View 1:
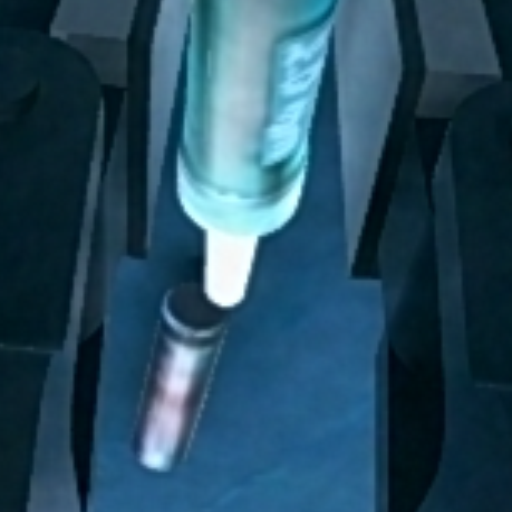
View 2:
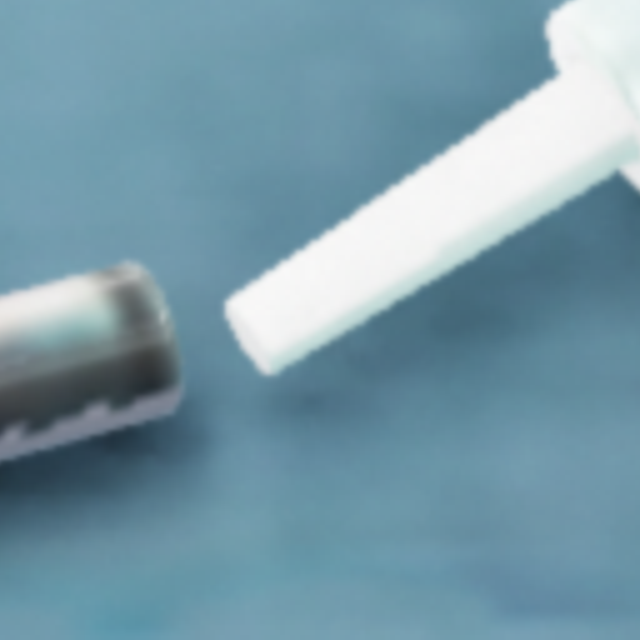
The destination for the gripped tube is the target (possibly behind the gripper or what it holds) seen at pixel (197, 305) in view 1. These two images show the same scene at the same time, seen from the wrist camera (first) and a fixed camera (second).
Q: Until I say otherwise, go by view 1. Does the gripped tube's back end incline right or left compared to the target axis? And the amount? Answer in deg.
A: left, 4°

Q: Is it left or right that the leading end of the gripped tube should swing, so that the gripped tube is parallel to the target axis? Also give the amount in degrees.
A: left, 4°

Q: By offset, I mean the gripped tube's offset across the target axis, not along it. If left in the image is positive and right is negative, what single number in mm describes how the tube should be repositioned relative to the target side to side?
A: +3.4 mm

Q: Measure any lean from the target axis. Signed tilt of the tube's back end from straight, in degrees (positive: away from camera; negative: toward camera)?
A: -17°

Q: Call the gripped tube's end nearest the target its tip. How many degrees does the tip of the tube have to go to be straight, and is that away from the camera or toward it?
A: 17°, toward the camera
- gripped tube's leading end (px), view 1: [225, 288]
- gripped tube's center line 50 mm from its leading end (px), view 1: [250, 97]
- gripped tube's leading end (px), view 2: [247, 339]
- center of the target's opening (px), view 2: [157, 336]
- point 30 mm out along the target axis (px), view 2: [548, 228]
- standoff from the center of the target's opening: 5.5 mm
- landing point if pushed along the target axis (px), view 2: [174, 359]
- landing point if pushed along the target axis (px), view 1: [218, 310]

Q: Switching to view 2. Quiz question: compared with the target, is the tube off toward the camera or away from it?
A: Toward it
